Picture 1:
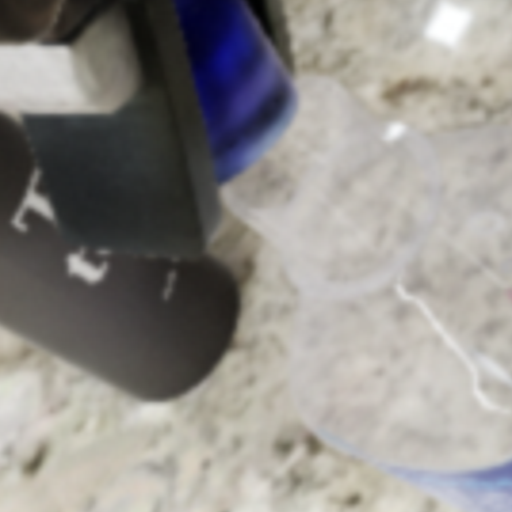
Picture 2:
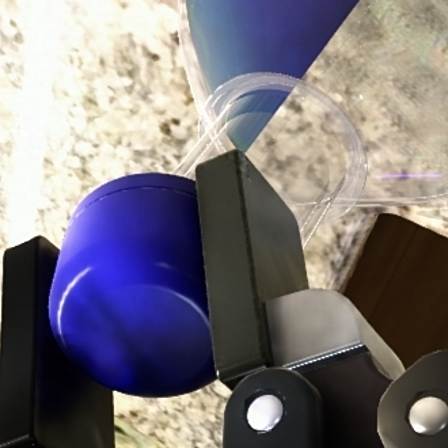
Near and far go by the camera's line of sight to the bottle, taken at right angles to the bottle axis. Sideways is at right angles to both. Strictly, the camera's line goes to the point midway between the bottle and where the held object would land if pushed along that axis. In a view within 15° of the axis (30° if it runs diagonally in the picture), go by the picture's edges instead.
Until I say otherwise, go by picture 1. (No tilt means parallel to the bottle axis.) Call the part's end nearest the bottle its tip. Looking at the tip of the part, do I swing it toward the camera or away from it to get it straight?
Away
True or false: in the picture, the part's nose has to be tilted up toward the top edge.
True
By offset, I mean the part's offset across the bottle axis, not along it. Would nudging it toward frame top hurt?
No
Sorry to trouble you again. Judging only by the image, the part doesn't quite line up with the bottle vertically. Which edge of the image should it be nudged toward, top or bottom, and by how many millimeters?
Top, 7 mm
